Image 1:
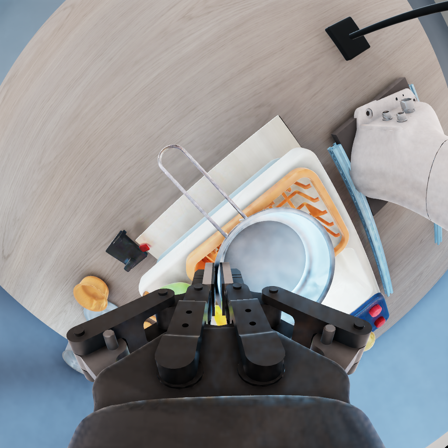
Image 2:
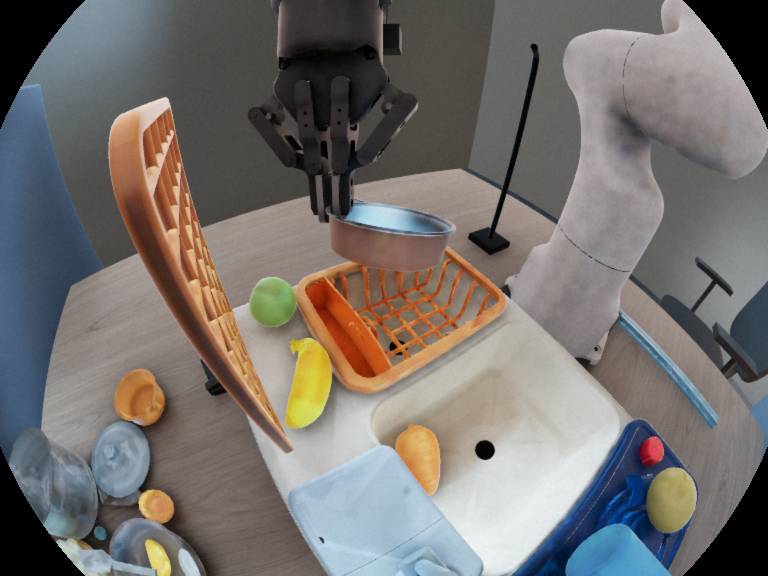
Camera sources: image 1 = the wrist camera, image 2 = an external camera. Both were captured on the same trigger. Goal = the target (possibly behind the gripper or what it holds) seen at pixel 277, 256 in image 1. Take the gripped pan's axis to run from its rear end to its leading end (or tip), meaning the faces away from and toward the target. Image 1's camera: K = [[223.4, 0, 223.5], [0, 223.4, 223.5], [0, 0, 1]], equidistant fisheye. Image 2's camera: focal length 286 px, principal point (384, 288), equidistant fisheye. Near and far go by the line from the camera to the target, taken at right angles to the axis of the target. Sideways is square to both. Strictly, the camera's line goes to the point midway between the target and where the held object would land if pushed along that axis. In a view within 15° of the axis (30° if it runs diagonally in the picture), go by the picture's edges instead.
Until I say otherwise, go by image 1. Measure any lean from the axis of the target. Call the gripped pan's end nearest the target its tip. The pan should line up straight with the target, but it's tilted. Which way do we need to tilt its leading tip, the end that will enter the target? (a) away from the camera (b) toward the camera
b

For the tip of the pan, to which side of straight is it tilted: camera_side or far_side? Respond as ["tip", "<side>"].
["tip", "far_side"]

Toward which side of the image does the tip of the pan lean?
Left

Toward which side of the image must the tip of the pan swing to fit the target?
Right

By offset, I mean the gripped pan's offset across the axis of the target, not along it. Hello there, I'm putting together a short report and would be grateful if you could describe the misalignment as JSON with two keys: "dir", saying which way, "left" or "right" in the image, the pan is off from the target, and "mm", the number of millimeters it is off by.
{"dir": "left", "mm": 11.7}

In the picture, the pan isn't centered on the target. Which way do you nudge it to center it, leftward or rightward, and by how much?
Rightward, 11.7 mm

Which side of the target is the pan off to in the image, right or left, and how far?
Left, 11.7 mm

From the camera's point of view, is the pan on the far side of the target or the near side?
The near side

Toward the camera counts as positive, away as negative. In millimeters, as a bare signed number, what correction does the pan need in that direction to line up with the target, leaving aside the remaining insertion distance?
-21.4

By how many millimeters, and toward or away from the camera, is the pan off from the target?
21.4 mm toward the camera.
